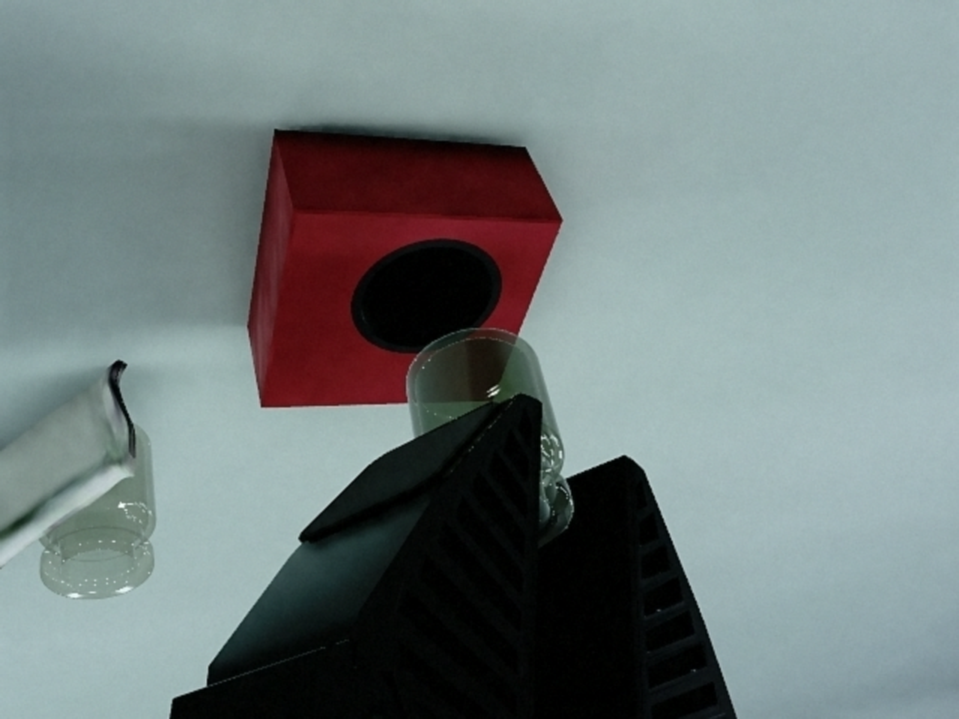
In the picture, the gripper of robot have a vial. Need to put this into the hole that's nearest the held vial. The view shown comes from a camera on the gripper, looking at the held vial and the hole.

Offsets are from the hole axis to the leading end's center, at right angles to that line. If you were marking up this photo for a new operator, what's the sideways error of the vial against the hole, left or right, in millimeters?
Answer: Right, 3 mm
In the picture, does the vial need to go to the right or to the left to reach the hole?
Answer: It needs to go to the left.
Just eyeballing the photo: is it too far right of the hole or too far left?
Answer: It's too far right.
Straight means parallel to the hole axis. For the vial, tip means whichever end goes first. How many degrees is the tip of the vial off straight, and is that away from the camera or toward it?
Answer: 4°, away from the camera
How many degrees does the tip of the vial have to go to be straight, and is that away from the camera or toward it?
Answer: 4°, toward the camera
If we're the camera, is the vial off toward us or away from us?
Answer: away from us
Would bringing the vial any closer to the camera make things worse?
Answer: No
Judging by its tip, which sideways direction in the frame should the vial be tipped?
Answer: Left
